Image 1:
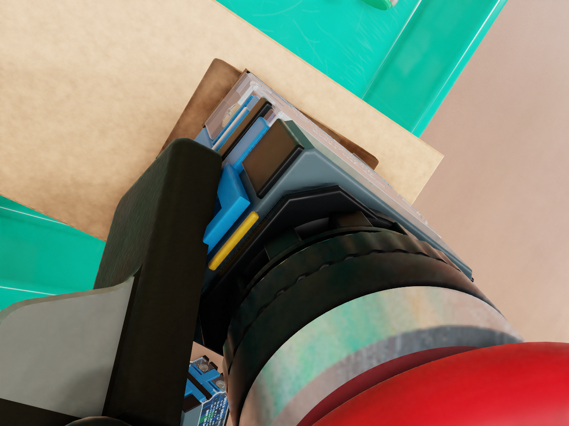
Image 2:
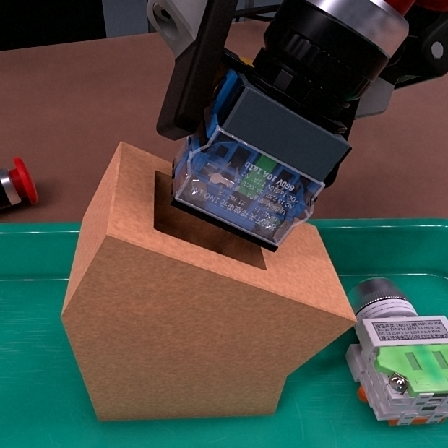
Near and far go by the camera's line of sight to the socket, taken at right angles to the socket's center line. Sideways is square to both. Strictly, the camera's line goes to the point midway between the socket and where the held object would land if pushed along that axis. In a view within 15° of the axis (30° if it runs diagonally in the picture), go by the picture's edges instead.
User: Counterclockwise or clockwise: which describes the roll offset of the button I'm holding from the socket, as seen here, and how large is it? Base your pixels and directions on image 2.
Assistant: Clockwise, 6°.
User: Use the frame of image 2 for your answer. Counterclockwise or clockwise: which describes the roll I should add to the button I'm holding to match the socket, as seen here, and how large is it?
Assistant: Counterclockwise, 6°.
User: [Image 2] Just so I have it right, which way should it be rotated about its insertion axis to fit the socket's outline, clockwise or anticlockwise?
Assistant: Anticlockwise
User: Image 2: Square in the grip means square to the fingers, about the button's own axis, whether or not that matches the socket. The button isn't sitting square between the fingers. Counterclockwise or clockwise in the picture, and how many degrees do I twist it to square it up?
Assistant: Counterclockwise, 7°
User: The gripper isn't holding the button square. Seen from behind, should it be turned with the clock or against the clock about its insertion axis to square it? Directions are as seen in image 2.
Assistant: It should be turned against the clock.
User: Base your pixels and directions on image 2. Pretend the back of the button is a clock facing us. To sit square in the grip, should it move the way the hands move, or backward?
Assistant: It should move backward, 7°.
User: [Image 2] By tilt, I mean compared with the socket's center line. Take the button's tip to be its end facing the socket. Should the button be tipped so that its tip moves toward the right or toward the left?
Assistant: Its tip should move toward the left.
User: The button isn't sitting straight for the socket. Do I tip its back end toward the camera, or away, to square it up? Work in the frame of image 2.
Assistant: Toward
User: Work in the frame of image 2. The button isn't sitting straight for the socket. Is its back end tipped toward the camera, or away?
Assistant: Away
